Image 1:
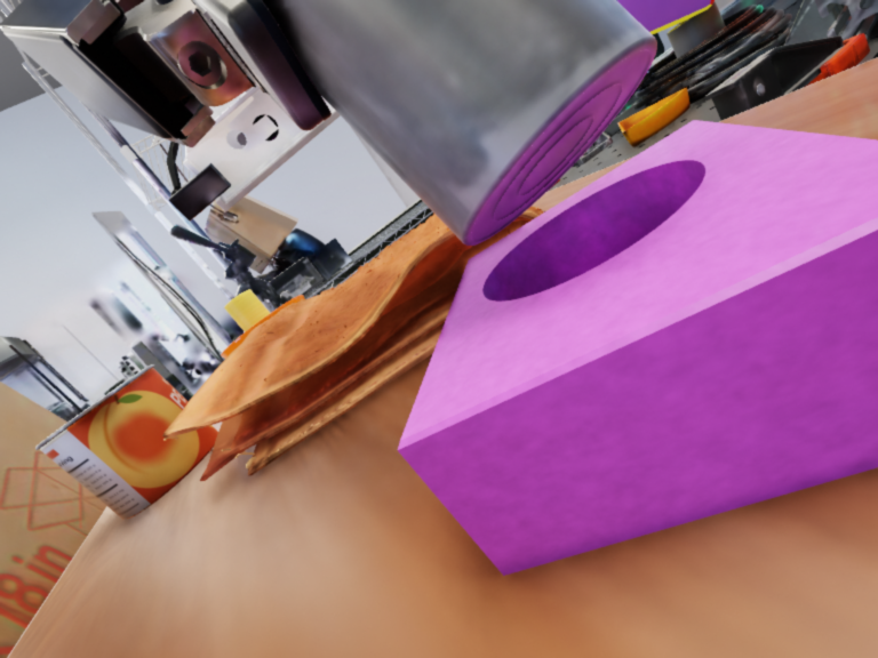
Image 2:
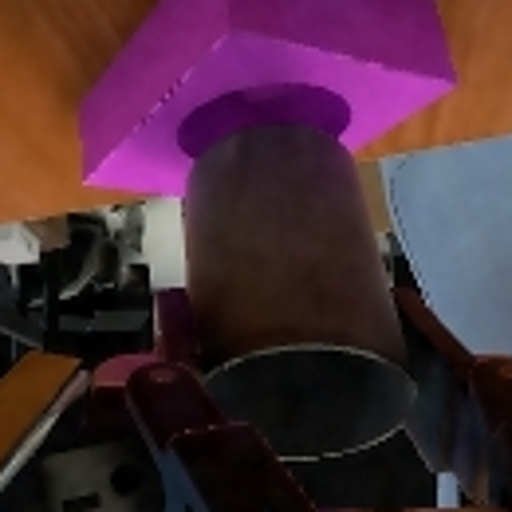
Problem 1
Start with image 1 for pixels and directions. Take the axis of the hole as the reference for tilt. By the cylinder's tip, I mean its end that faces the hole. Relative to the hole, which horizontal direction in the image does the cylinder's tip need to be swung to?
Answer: Left
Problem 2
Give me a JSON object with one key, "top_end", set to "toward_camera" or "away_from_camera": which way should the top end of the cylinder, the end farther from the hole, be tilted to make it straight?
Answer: {"top_end": "toward_camera"}
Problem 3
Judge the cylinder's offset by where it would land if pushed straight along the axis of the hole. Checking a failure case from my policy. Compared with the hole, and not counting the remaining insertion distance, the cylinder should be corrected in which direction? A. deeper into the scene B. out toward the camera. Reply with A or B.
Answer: A
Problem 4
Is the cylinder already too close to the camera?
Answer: Yes
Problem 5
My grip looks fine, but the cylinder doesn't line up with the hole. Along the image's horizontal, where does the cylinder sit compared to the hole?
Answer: To the right of it.
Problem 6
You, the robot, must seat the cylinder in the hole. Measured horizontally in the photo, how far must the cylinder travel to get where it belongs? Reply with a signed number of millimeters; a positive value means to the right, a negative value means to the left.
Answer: -2.4 mm
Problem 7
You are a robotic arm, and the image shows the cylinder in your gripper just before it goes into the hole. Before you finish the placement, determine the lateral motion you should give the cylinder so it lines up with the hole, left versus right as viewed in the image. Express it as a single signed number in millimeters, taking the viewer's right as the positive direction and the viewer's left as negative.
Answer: -2.4 mm
